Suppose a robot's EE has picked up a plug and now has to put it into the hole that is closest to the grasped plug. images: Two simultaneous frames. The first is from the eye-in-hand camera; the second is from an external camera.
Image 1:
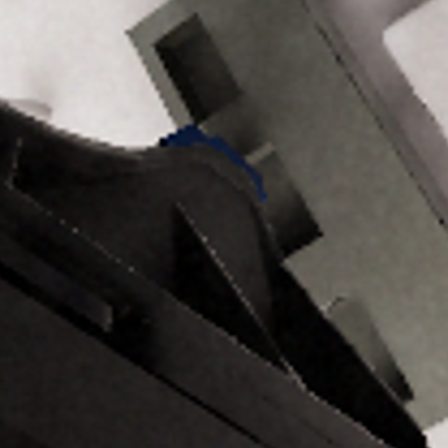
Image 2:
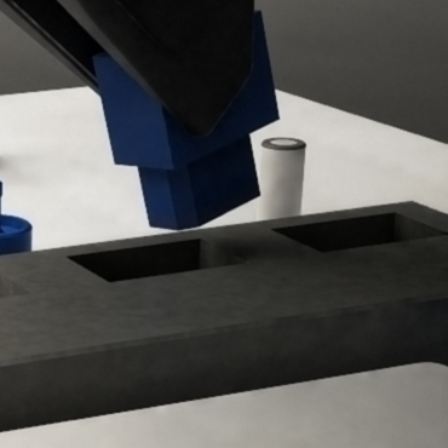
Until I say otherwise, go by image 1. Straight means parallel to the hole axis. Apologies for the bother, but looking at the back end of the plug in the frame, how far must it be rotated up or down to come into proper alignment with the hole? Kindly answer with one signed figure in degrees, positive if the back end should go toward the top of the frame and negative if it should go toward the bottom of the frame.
+13°

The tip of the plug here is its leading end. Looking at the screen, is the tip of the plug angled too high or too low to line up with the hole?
Too high

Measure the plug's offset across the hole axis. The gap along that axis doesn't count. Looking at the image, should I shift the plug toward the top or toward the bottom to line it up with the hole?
Shift it toward the bottom of the image.

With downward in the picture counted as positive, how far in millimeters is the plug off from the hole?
-7 mm

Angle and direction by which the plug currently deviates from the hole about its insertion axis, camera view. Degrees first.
14° counterclockwise

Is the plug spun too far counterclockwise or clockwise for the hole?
Counterclockwise

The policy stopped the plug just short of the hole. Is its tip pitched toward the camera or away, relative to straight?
Its tip is pitched away from the camera.

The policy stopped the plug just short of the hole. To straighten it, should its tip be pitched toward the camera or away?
Its tip should be pitched toward the camera.

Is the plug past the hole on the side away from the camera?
Yes
